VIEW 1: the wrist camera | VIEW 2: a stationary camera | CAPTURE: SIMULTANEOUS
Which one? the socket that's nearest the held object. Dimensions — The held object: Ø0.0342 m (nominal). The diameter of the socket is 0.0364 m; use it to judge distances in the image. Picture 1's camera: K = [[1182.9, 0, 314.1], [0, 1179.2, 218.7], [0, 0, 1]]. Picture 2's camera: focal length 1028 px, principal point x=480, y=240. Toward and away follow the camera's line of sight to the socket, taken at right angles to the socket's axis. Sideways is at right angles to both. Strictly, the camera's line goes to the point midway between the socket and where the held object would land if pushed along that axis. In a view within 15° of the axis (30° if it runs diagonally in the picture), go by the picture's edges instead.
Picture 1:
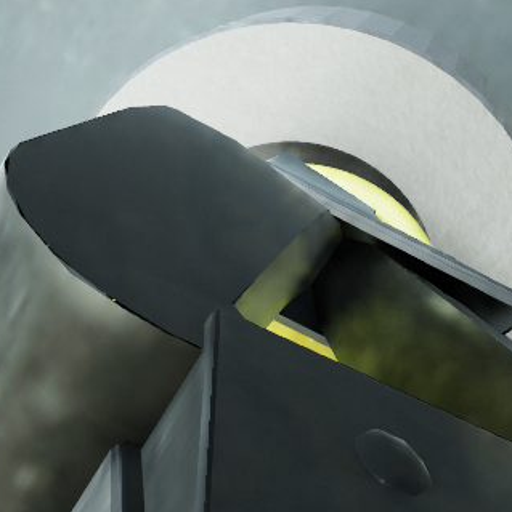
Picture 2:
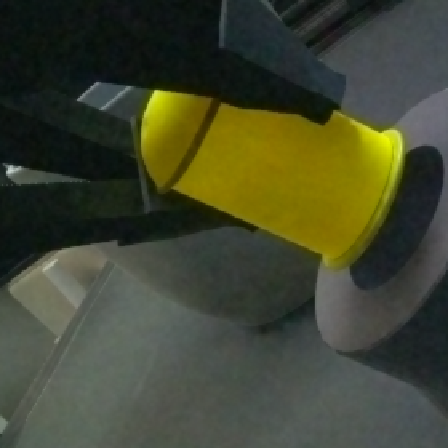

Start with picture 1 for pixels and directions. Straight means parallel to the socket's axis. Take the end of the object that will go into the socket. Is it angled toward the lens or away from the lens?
Toward the lens

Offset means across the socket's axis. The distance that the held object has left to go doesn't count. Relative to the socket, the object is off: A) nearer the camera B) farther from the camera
A

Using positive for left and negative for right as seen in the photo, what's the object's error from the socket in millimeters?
-2.4 mm

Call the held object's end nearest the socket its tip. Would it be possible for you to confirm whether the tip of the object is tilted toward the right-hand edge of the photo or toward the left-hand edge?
It is tilted toward the right-hand edge.
